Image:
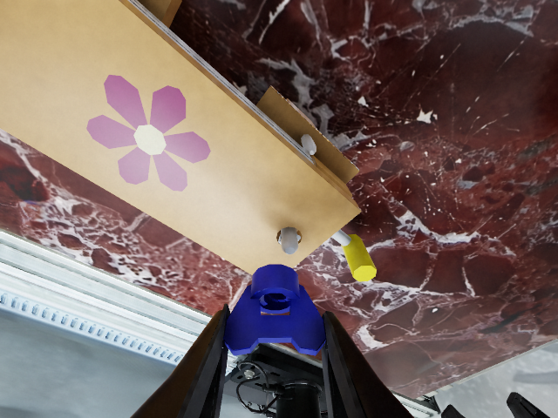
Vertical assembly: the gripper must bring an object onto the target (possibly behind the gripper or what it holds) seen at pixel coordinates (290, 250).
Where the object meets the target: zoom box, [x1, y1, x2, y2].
[200, 230, 340, 370]
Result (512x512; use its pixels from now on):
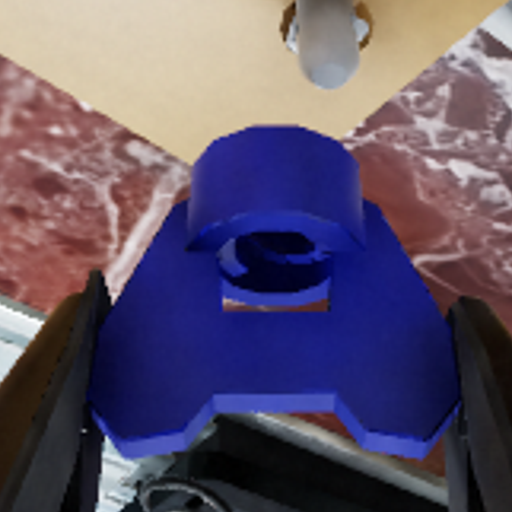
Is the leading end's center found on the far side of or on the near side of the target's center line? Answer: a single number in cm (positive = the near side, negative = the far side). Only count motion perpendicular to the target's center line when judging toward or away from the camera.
-0.3
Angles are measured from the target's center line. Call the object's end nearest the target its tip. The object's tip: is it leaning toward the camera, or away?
toward
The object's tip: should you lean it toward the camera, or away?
away
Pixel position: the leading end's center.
(276, 173)
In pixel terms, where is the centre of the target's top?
(329, 76)
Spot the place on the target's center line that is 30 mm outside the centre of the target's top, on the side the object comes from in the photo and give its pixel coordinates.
(341, 254)
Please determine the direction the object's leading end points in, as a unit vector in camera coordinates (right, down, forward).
[-0.01, -0.63, 0.78]
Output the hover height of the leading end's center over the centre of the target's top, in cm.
1.5 cm
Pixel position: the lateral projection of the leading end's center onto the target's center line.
(335, 156)
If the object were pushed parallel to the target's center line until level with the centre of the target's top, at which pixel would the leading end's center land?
(277, 92)
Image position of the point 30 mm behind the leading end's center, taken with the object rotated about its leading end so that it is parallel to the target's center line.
(272, 407)
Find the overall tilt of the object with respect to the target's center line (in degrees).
9 degrees
